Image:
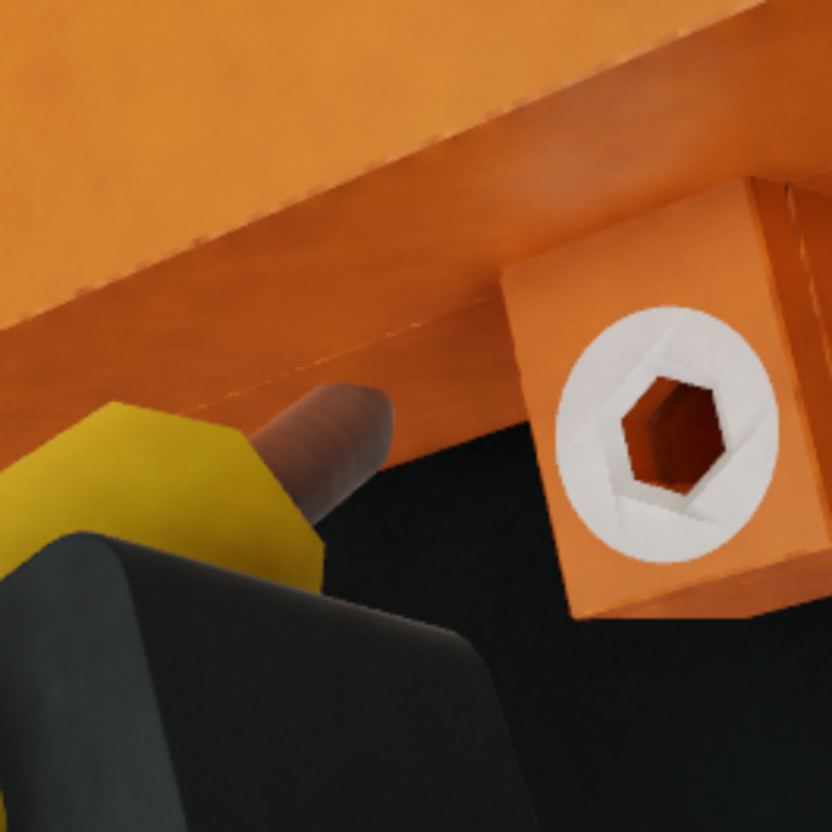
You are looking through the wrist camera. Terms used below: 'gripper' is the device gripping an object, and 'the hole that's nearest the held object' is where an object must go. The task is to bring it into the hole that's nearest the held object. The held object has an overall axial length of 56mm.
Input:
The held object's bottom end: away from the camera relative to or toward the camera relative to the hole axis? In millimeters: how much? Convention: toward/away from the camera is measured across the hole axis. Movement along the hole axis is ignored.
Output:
toward, 2 mm

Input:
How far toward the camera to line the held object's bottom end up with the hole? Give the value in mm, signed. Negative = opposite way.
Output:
-2

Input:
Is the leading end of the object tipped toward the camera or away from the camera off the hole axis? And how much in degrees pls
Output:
away, 16 degrees

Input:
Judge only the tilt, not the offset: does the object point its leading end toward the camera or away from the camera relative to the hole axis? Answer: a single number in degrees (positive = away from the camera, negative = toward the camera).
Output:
+16

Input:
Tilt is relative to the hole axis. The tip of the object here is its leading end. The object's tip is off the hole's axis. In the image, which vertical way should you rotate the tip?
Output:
Down

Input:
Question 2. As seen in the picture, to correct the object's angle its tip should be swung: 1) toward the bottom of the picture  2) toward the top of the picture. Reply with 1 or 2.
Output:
1

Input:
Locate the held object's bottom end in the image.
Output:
[374, 407]

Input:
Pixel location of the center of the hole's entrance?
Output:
[663, 435]

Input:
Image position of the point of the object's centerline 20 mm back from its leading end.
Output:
[197, 546]

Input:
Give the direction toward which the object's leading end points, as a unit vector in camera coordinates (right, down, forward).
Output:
[0.43, -0.29, 0.86]

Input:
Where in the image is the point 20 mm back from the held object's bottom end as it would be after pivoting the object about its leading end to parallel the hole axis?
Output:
[97, 380]

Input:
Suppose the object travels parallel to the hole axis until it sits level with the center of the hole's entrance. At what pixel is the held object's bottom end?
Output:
[691, 438]
